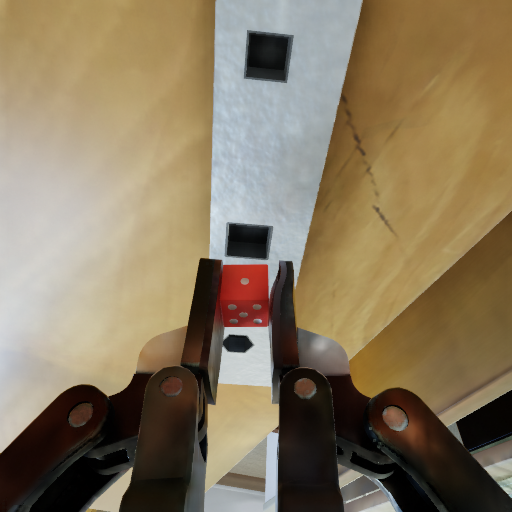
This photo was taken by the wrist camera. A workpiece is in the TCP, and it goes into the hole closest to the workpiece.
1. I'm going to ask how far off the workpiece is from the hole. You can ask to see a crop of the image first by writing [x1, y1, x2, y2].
[180, 160, 350, 330]
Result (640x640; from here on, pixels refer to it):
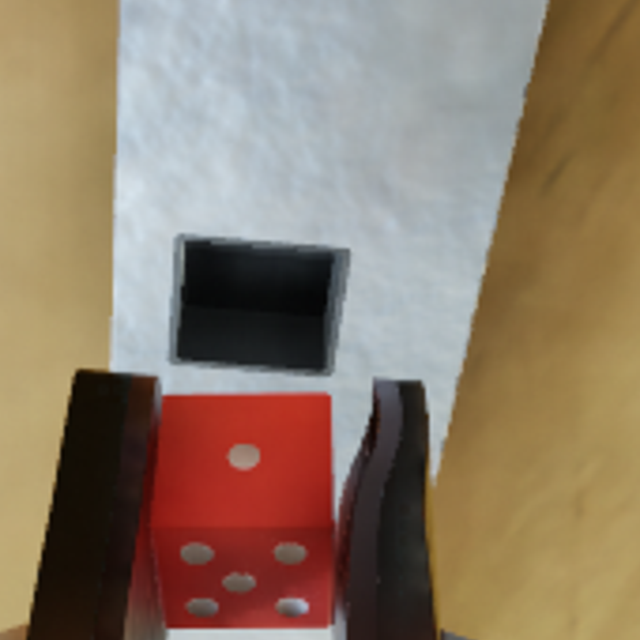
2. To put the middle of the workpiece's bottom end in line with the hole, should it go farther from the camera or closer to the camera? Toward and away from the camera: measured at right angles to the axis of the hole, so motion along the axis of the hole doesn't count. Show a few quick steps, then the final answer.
Leading end at (249, 445), hole at (256, 308)
Gap along the axis ≈ 21.9 mm
Pushed straight in, it lands at (257, 284)
Its miss has a component of 24.4 px closer to the camera
Scale that way ≈ 7.88 px/mm
Offset = 24.4 / 7.88 = 3.1 mm
Final answer: Farther
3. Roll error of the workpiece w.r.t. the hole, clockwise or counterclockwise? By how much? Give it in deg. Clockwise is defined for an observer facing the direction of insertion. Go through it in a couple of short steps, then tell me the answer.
Across its leading end, its midline runs from (166, 446) to (331, 445)
Matched to the hole, that would run from (166, 440) to (331, 451)
So it's rolled about 6° counterclockwise
Final answer: 6 degrees counterclockwise
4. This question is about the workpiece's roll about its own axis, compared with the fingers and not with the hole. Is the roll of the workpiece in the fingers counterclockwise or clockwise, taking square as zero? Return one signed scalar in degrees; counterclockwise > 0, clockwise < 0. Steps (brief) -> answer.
Across its leading end, its midline runs from (166, 446) to (331, 445)
Square in the fingers, that would run from (166, 446) to (331, 445)
So it's rolled about 0°
Final answer: 0
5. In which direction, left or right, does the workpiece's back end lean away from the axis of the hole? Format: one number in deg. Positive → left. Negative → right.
-1
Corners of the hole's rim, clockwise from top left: (182, 240), (343, 254), (325, 371), (175, 359)
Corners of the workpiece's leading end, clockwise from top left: (160, 390), (332, 389), (331, 496), (172, 497)
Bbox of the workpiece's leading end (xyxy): [160, 389, 332, 497]
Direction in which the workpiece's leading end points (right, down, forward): [0.01, -0.72, 0.69]
